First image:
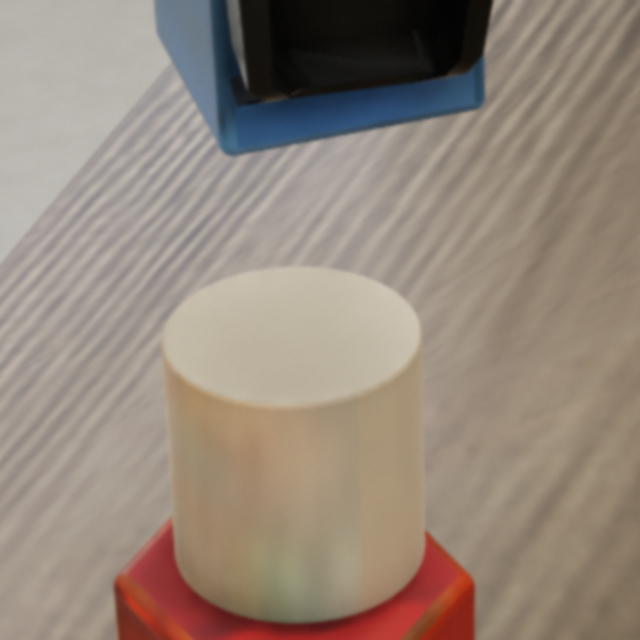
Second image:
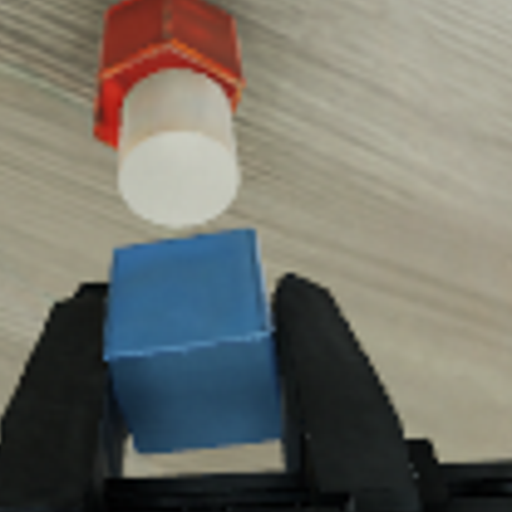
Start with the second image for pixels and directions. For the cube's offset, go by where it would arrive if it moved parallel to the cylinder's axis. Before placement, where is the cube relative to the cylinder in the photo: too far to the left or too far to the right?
It's too far to the right.
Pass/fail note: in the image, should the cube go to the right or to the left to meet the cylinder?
To the left
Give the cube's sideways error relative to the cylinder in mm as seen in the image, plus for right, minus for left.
+2.4 mm
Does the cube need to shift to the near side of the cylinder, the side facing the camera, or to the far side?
near
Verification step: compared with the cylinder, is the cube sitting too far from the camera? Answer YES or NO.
YES
